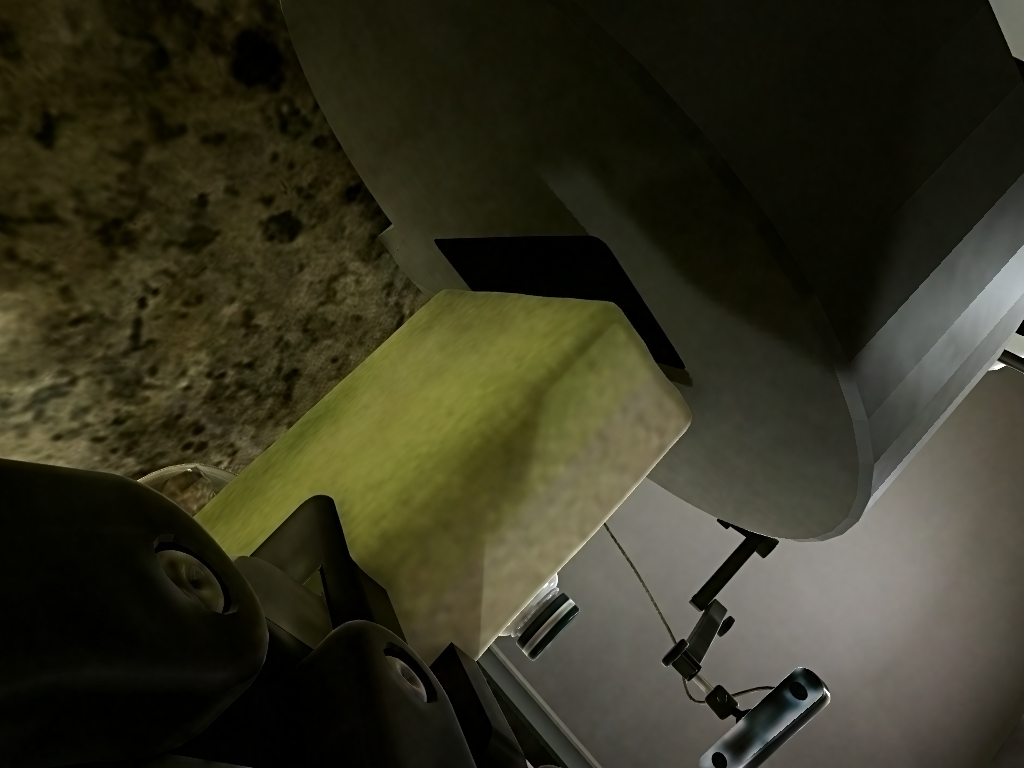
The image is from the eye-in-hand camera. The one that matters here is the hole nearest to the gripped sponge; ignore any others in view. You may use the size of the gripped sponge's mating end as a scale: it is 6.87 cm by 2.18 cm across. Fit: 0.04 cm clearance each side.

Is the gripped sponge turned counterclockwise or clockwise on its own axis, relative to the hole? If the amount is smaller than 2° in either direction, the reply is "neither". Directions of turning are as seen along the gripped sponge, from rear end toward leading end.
neither
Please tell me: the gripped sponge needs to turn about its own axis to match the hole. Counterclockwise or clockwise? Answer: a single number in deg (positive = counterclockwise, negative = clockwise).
-1
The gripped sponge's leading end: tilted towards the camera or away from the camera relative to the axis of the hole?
away
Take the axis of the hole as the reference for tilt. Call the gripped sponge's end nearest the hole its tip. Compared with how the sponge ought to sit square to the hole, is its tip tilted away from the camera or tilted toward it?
Away from the camera
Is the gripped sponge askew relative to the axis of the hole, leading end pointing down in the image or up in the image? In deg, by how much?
up, 1°
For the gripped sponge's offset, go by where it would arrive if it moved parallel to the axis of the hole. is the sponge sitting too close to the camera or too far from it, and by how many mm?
too far from the camera, 1.7 mm
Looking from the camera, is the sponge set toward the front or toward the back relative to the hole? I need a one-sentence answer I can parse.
It is set toward the back.
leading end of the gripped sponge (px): [544, 333]
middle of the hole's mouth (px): [528, 288]
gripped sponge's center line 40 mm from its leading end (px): [376, 496]
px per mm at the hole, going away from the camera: 1.7
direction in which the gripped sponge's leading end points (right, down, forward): [0.70, -0.69, 0.20]
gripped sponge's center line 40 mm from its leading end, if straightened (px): [375, 494]
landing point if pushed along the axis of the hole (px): [555, 322]
